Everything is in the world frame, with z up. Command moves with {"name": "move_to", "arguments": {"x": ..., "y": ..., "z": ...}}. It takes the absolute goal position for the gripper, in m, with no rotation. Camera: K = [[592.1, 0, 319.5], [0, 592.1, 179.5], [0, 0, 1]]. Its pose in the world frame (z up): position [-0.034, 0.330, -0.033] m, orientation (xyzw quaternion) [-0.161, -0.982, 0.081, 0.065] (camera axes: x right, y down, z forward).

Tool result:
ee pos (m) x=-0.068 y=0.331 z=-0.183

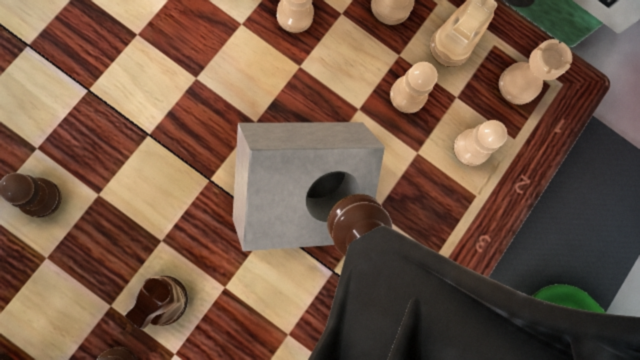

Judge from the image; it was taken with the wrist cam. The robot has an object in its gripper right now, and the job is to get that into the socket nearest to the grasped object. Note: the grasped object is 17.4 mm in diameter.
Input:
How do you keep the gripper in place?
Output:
{"name": "move_to", "arguments": {"x": -0.068, "y": 0.331, "z": -0.183}}
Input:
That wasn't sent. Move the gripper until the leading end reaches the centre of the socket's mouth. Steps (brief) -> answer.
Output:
Now at x=-0.068 y=0.331 z=-0.183
Move by x=0.001 y=-0.010 z=-0.018
x: -0.068 + 0.001 = -0.067
y: 0.331 - 0.010 = 0.321
z: -0.183 - 0.018 = -0.201
=> {"name": "move_to", "arguments": {"x": -0.067, "y": 0.321, "z": -0.201}}
